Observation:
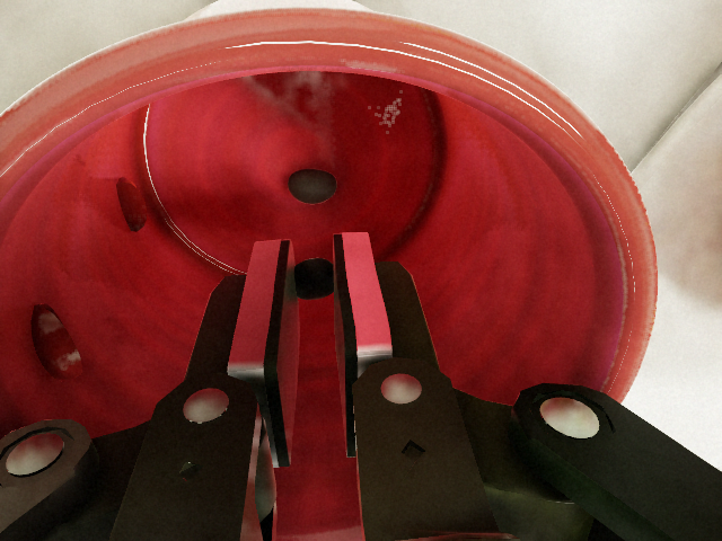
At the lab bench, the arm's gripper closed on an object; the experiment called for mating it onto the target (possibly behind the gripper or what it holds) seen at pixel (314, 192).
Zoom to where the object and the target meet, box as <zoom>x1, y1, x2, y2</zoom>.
<zoom>210, 150, 370, 310</zoom>
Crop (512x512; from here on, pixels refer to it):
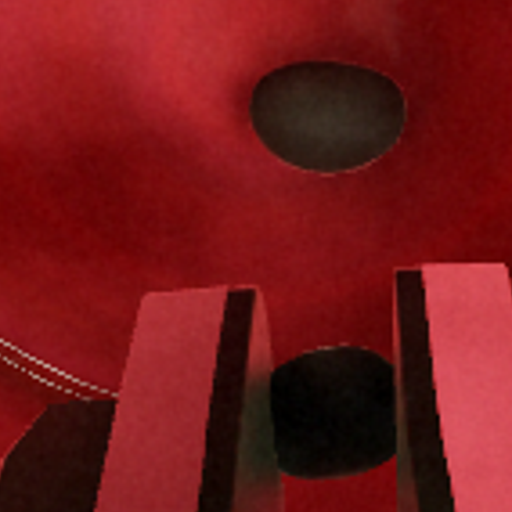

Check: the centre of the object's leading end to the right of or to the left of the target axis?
left

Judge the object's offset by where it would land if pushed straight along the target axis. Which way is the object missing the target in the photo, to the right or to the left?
It's missing it to the left.

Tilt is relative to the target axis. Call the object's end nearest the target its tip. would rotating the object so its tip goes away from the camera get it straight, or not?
yes

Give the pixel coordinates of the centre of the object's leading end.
[331, 391]

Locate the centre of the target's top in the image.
[334, 136]

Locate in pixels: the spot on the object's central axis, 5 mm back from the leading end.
[337, 447]

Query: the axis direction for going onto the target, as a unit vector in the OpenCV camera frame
[-0.14, -0.55, 0.82]

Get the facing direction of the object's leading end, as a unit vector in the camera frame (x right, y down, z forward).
[-0.14, -0.67, 0.73]

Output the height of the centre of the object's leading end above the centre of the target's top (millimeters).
32.3 mm

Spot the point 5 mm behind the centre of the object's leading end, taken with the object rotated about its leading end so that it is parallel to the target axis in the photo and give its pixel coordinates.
[337, 437]

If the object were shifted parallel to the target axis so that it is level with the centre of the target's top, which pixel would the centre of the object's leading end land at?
[304, 165]

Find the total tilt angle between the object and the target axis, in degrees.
9°
